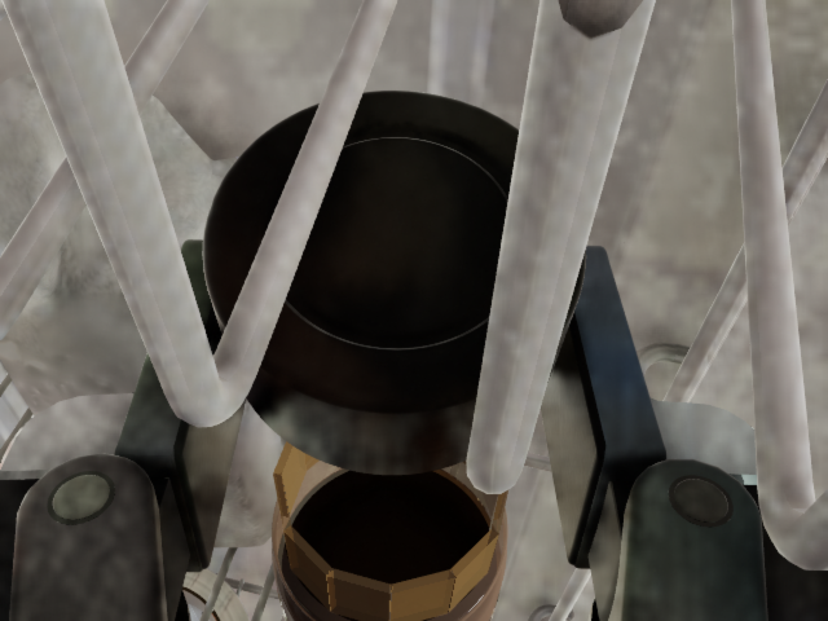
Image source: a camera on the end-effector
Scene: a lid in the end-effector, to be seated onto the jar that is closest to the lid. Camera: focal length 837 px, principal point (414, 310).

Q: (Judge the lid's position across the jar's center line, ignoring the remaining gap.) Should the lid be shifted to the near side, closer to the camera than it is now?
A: Yes

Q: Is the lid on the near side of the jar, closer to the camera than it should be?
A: No

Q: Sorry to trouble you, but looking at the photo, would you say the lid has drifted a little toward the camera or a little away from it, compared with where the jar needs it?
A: away

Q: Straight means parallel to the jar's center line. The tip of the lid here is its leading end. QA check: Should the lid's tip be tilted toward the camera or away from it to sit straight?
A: The tip should be tilted 8° toward the camera.

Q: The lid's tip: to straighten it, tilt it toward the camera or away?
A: Toward, by 8°.
